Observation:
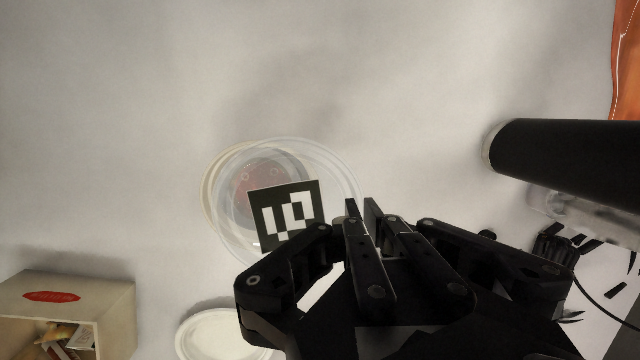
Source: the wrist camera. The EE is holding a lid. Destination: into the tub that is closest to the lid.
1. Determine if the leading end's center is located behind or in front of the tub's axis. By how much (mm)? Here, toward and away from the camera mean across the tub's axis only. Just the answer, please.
In front, 11.7 mm
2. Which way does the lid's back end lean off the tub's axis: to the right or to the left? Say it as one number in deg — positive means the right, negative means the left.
-4
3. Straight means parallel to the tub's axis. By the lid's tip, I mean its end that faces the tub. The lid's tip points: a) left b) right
b
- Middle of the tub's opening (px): (262, 201)
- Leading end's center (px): (290, 210)
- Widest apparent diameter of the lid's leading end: 128 px
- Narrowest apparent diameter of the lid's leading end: 117 px
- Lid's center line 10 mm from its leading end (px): (288, 216)
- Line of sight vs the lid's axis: 25°
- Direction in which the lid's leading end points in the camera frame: [-0.03, -0.27, 0.96]
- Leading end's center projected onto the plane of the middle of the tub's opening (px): (291, 196)
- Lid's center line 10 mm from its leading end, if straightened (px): (289, 216)
